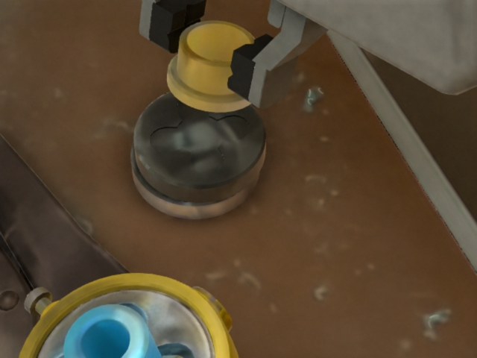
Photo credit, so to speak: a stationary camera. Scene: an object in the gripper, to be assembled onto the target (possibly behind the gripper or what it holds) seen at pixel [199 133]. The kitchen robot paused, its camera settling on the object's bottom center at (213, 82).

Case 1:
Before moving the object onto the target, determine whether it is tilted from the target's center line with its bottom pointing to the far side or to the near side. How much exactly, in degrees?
near side, 10.8°

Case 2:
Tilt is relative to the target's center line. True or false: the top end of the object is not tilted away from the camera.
False

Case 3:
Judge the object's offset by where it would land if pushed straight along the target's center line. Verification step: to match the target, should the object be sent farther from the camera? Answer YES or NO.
NO

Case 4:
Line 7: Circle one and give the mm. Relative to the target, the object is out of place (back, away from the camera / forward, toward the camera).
Back, away from the camera, 3 mm

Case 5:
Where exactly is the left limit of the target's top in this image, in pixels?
(133, 135)

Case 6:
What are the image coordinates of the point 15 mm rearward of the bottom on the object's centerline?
(218, 48)

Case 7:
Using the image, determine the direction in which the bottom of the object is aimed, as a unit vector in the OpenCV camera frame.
[-0.11, 0.73, 0.67]

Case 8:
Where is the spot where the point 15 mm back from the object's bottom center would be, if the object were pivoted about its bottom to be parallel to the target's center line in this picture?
(213, 53)
